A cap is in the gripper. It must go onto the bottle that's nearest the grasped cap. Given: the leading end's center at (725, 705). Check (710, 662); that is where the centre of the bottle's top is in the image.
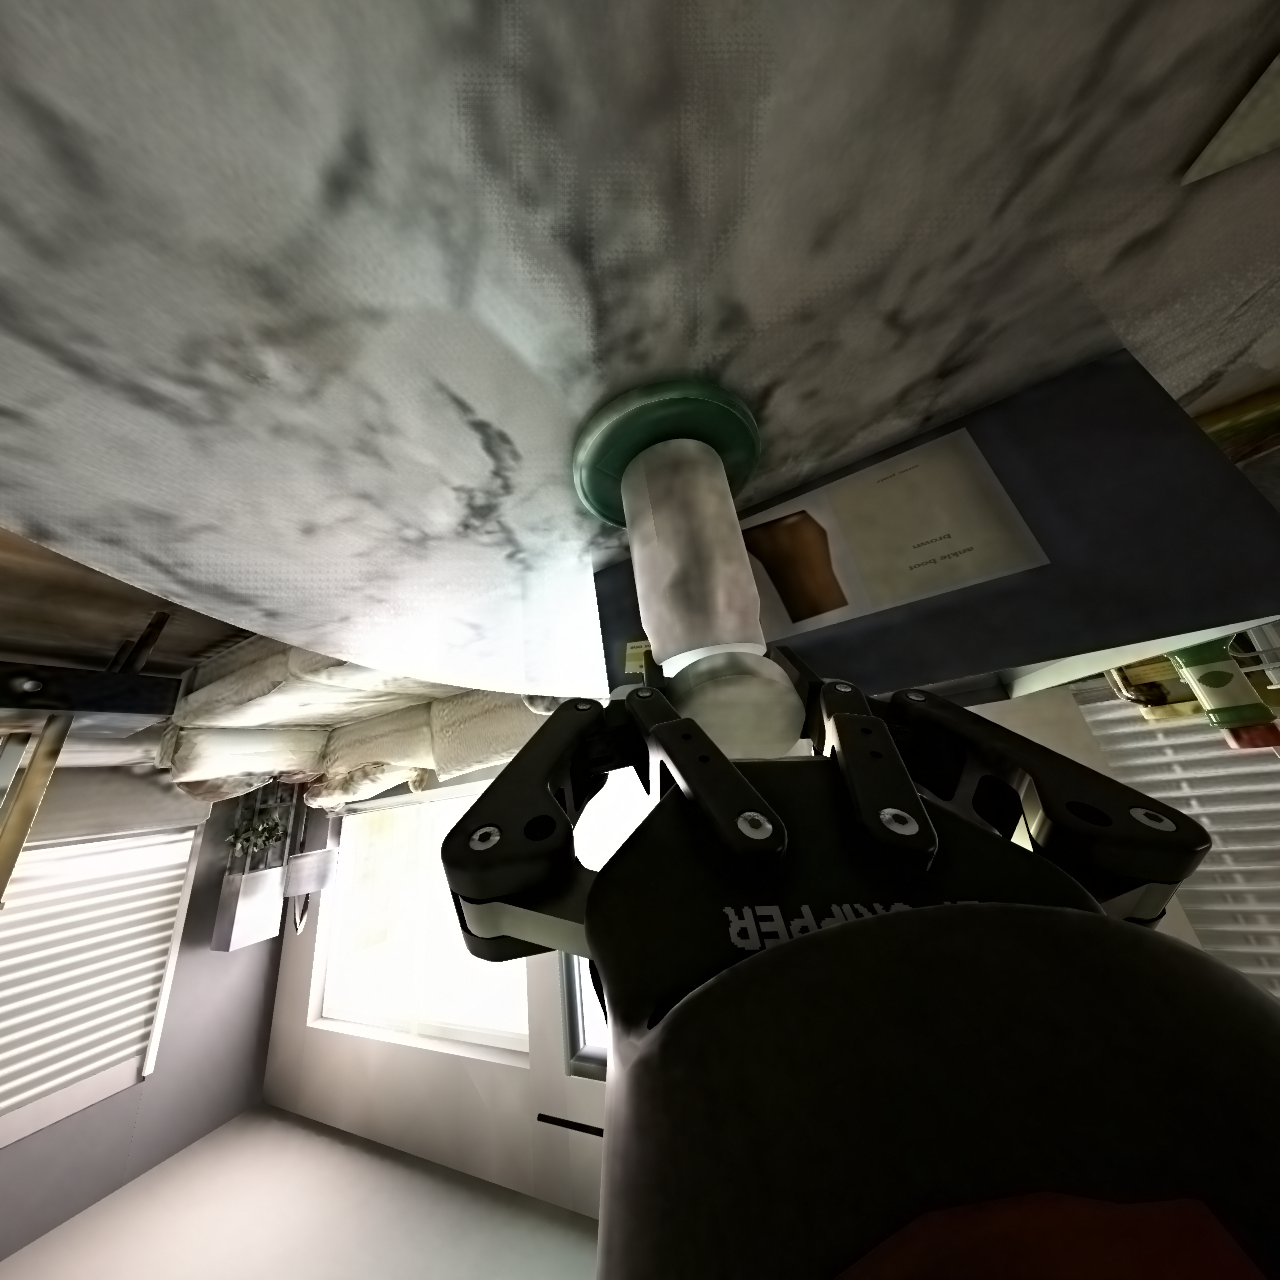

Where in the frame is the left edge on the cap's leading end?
(661, 719)
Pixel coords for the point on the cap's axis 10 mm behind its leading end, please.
(731, 725)
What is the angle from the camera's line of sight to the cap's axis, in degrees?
45
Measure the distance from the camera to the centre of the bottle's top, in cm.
15.4 cm
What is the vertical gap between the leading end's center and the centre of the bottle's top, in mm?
18
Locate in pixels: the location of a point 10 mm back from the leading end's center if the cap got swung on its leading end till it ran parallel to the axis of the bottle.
(731, 732)
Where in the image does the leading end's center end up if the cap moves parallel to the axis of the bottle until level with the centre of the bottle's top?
(716, 660)
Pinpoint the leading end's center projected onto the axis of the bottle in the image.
(719, 706)
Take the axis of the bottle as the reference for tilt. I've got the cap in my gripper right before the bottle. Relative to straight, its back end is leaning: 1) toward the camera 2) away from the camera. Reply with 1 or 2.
1
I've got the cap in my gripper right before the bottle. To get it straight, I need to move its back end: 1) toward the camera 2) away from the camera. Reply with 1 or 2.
2
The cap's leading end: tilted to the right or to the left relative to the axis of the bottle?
left
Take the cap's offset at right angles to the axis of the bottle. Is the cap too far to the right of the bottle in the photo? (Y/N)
Y
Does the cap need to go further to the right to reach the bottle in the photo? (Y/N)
N
